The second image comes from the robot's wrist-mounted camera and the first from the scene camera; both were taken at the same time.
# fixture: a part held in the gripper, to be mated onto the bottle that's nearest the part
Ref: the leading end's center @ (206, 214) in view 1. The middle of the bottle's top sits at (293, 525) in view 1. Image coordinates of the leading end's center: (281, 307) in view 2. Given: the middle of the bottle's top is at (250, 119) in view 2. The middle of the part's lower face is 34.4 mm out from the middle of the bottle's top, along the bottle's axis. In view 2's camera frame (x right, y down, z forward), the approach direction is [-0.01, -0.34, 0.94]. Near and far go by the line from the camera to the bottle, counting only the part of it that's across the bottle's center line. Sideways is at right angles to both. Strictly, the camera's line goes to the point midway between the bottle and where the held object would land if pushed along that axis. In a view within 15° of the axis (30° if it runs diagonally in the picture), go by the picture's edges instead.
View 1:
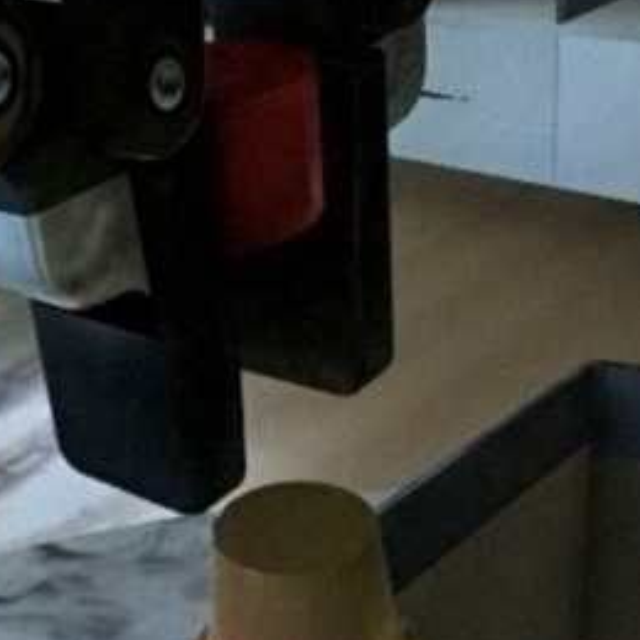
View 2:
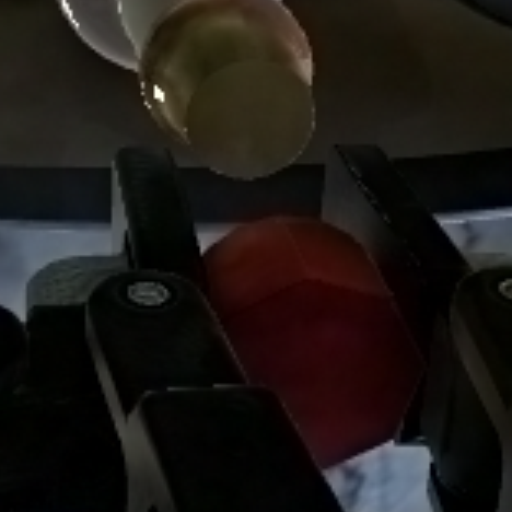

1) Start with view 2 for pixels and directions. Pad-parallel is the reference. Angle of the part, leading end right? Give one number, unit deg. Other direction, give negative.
0
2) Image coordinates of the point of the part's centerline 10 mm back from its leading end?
(301, 354)
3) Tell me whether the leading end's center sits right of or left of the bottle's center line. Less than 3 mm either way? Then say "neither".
Left
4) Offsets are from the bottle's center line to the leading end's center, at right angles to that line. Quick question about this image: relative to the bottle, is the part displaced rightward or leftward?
It's displaced leftward.
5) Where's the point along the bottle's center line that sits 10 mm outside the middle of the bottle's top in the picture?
(264, 148)
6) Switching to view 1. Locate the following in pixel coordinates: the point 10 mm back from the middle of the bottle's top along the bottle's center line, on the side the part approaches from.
(286, 448)
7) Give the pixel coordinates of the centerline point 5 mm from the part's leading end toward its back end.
(201, 167)
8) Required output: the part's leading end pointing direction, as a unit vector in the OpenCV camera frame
[0.17, 0.85, 0.50]
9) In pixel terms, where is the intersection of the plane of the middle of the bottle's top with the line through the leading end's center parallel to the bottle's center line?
(239, 491)
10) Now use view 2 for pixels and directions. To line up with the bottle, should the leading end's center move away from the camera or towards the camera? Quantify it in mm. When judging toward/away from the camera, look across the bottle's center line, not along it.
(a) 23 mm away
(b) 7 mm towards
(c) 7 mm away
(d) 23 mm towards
b
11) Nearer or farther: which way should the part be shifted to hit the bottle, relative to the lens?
Nearer
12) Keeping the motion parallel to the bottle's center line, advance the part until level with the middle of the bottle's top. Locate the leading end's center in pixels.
(229, 180)
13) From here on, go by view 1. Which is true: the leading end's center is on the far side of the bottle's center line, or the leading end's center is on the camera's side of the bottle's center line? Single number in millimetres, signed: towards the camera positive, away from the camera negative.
-8
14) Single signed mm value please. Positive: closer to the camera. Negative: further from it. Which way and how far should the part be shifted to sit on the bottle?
8
